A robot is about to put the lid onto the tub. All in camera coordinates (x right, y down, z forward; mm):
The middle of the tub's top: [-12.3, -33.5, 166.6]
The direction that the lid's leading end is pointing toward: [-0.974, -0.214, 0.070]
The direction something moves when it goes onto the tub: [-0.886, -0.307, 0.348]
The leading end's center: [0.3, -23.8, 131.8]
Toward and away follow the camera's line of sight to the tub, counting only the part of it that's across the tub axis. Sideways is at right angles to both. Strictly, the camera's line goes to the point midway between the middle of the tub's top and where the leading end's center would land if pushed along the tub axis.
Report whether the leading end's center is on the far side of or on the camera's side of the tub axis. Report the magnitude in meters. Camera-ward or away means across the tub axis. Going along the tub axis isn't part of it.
0.028 m to the camera's side
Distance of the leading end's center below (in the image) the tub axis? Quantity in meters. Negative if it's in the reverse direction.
0.000
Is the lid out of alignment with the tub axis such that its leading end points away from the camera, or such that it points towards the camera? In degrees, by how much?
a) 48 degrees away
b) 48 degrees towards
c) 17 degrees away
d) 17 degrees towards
d
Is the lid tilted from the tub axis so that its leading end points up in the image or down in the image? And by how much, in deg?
4 degrees down
